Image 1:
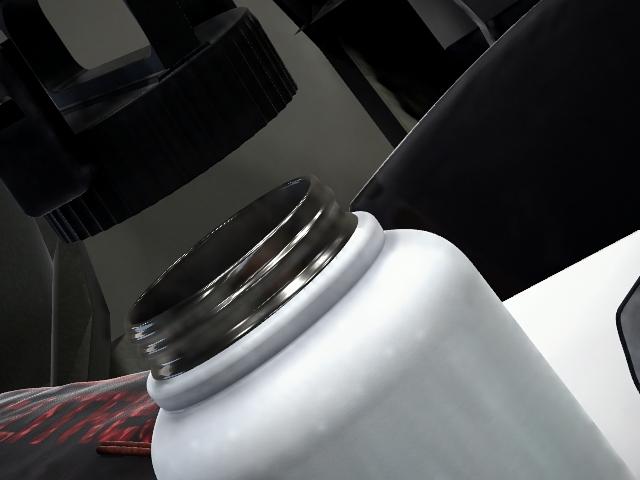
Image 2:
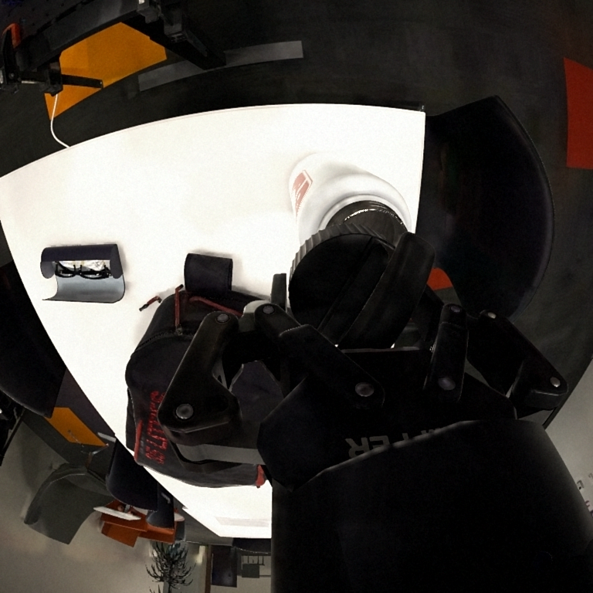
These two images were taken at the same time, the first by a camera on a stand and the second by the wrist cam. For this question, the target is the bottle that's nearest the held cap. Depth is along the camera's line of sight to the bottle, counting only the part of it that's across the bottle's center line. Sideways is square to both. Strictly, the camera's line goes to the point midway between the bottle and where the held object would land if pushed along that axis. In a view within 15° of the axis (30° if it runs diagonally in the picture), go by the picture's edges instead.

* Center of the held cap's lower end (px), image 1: (179, 164)
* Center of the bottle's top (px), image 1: (218, 249)
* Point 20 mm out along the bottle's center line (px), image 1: (165, 183)
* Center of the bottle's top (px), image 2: (370, 250)
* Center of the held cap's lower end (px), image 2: (345, 277)
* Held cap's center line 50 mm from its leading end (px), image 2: (363, 323)
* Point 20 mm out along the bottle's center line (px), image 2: (379, 263)
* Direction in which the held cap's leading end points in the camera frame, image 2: [-0.02, -0.48, 0.88]
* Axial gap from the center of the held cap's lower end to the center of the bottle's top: 18.7 mm
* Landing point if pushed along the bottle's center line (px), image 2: (340, 263)
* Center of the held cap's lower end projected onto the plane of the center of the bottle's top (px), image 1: (227, 224)
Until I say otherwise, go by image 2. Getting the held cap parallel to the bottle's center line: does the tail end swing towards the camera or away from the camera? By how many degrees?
Away, 4.6°
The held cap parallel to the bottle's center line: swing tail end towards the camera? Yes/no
No
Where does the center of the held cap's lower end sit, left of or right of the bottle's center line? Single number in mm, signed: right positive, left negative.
-22.2
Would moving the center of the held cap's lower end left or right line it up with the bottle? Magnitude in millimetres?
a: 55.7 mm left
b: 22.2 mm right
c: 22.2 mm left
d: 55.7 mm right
b
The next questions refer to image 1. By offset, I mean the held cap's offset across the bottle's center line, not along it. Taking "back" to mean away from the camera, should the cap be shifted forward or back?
forward
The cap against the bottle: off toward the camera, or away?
away
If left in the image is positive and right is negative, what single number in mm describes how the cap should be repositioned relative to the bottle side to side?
+5.4 mm
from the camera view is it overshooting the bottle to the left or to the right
to the right
